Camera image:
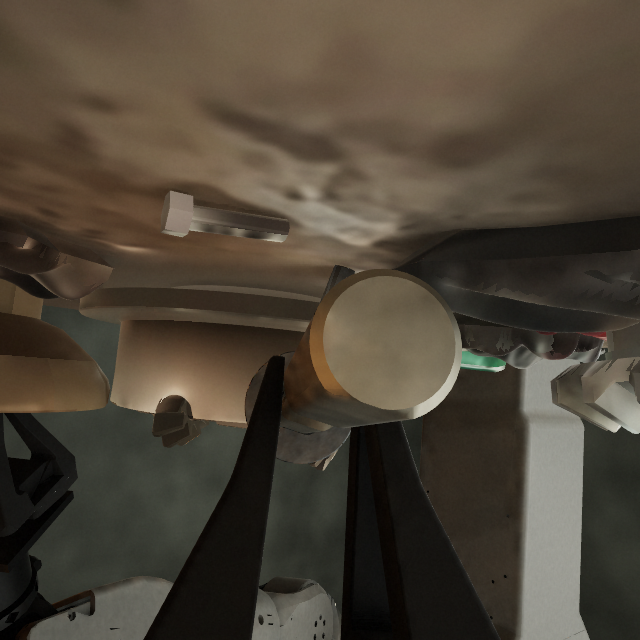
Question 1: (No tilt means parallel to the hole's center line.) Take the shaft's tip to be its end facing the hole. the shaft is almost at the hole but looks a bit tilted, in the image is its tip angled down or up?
its tip is angled down.

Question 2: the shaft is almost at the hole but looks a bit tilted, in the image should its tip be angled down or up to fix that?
its tip should be angled up.

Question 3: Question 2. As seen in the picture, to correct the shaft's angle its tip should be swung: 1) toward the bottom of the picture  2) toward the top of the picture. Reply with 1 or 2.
2

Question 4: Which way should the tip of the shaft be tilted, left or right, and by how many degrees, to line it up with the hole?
Right, 9.5 degrees

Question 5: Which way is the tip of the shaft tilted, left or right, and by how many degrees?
Left, 9.5 degrees
